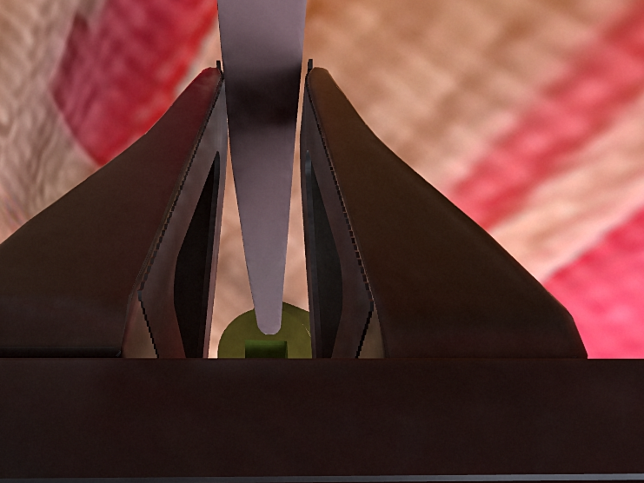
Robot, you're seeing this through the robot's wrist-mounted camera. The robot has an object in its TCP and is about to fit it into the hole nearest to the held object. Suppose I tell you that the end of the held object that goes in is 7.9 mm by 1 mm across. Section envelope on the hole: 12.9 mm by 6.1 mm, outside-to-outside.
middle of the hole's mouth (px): [266, 350]
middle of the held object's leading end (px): [269, 333]
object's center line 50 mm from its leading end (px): [267, 201]
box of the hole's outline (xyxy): [243, 339, 288, 360]
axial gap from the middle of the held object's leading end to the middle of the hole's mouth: 0.6 cm
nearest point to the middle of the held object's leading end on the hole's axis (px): [267, 339]
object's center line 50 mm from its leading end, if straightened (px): [279, 222]
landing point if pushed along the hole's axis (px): [268, 344]
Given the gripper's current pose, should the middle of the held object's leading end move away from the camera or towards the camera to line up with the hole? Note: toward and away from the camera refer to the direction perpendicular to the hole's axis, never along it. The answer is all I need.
towards
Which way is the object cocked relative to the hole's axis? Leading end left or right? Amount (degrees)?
right, 4 degrees
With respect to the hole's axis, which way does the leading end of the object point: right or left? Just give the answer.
right
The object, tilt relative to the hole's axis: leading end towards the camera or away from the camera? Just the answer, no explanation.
towards
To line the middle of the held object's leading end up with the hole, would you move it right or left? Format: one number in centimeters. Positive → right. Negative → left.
0.0
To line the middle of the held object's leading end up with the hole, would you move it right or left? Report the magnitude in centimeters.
0.0 cm
